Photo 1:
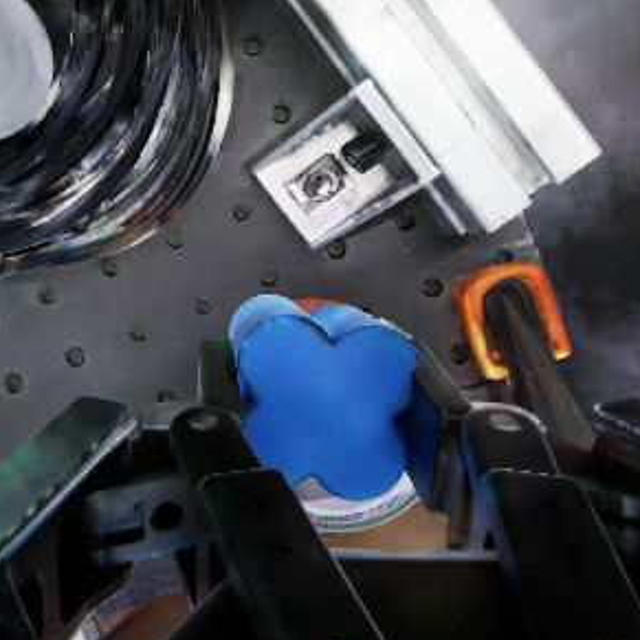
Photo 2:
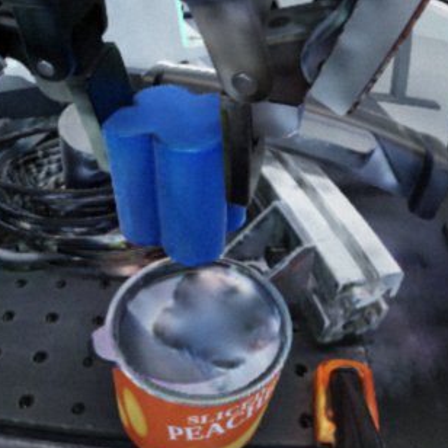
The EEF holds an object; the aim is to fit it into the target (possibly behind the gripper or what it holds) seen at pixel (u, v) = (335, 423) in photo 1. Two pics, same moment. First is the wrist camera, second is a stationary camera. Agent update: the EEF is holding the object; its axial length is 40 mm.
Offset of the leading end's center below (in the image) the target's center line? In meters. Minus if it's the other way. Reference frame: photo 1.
-0.0191
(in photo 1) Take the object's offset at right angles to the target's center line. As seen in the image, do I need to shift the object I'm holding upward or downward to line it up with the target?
downward
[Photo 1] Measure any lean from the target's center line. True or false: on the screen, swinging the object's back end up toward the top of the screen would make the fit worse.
False
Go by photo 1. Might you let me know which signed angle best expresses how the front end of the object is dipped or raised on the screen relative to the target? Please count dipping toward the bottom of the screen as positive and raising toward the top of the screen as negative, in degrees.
-2°
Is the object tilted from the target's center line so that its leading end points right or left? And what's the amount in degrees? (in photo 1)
0 degrees
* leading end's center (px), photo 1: (296, 369)
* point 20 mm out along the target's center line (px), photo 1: (350, 441)
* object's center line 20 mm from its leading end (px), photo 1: (308, 387)
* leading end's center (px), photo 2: (183, 220)
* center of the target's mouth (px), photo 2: (199, 318)
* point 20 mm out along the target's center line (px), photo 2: (203, 275)
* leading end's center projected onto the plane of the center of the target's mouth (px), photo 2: (183, 269)
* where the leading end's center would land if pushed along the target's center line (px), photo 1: (286, 356)
